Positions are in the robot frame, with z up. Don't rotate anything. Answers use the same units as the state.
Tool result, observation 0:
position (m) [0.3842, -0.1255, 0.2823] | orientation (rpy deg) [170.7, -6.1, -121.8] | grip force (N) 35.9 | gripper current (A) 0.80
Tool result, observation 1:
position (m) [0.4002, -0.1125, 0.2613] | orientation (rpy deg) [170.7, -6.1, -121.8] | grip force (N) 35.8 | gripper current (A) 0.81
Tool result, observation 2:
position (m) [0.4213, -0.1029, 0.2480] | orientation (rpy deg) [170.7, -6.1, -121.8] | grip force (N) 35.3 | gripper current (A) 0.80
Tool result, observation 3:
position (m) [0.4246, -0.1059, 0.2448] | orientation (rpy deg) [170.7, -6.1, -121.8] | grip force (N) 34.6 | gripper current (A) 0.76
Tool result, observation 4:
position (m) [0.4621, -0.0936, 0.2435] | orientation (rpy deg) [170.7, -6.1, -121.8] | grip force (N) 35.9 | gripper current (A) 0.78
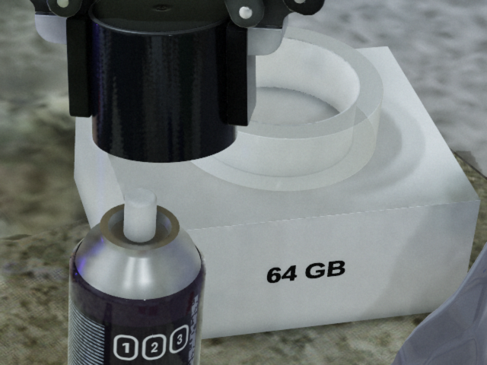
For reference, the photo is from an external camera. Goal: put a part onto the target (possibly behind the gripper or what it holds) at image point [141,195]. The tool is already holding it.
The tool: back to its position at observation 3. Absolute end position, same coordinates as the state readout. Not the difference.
[0.4246, -0.1059, 0.2448]
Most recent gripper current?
0.78 A
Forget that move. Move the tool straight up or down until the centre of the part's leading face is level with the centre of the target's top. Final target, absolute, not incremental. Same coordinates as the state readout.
[0.4621, -0.0936, 0.2104]
